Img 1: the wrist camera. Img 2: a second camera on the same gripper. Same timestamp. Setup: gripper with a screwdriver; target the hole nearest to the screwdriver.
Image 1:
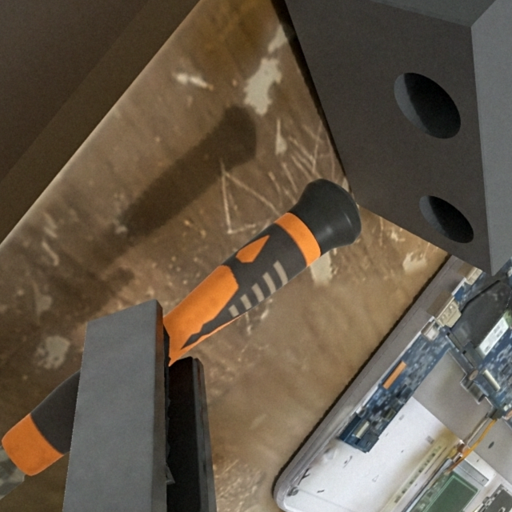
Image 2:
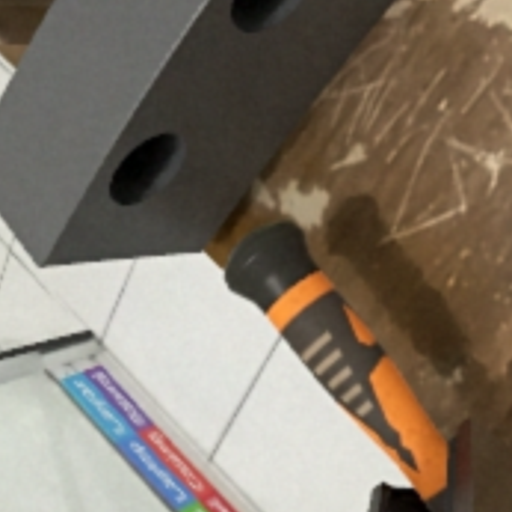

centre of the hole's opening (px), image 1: [426, 106]
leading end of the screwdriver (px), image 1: [348, 199]
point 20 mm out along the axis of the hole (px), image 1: [375, 160]
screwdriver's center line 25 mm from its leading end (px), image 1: [277, 254]
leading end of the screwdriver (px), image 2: [248, 237]
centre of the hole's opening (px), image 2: [148, 169]
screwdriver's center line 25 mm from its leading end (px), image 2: [319, 325]
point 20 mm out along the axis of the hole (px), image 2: [199, 226]
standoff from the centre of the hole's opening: 30.2 mm
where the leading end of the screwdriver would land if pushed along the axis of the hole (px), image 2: [168, 149]
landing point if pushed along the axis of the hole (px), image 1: [422, 120]
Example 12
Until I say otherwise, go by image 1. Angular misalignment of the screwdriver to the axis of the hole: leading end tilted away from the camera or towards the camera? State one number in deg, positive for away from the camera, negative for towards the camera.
2
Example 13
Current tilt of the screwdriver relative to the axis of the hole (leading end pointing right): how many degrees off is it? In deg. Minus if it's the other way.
9
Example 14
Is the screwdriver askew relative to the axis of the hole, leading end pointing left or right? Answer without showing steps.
right
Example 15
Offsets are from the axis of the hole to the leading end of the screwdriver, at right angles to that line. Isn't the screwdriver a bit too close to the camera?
No
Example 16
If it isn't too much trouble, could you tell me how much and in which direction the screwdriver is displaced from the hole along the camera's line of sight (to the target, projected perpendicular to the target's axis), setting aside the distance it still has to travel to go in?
6.2 mm away from the camera
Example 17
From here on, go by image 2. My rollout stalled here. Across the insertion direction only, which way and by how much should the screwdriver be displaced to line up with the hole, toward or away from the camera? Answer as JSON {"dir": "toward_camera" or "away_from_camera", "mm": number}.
{"dir": "away_from_camera", "mm": 0.7}
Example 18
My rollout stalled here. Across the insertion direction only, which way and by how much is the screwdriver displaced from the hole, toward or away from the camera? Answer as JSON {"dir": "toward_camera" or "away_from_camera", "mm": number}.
{"dir": "toward_camera", "mm": 0.7}
